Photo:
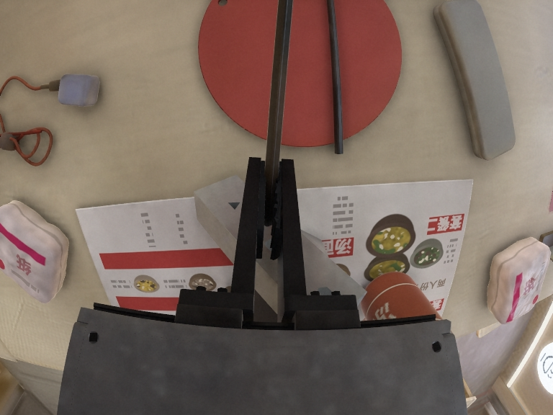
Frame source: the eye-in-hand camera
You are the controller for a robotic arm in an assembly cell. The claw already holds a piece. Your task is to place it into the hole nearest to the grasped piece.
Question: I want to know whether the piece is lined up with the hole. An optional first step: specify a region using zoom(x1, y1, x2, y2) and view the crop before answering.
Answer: zoom(220, 170, 320, 270)
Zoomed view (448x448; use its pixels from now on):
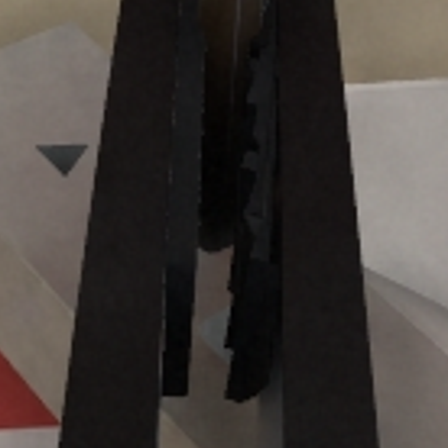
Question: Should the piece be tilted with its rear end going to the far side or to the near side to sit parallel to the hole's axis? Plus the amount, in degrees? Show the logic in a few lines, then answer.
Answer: Leading end at [213, 235]
20 mm back along its center line: [223, 101]
If it were straight, that would be at [226, 114]
The difference has a component of 14.1 px to the far side
At about 5.42 px/mm, that's 14.1 / 5.42 = 2.6 mm
Its rear end leans asin(2.6 / 20) = 7° that way, so its leading end points to the near side
Final answer: Near side, 7°
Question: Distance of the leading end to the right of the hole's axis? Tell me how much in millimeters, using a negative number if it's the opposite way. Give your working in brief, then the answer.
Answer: Leading end at [213, 235], hole at [242, 334]
Gap along the axis ≈ 14.8 mm
Pushed straight in, it lands at [205, 312]
Its miss has a component of 39.5 px left
Scale that way ≈ 7.5 px/mm
Offset = 39.5 / 7.5 = 5.3 mm
Final answer: -5.3
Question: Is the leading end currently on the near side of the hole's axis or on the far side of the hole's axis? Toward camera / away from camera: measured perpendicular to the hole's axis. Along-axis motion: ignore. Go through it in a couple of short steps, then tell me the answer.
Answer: Leading end at [213, 235], hole at [242, 334]
Gap along the axis ≈ 14.8 mm
Pushed straight in, it lands at [205, 312]
Its miss has a component of 17.2 px to the far side
Scale that way ≈ 5.61 px/mm
Offset = 17.2 / 5.61 = 3.1 mm
Final answer: Far side
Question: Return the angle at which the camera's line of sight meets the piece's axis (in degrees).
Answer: 52°
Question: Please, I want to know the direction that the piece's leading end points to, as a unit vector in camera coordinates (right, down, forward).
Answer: [-0.08, 0.82, 0.56]
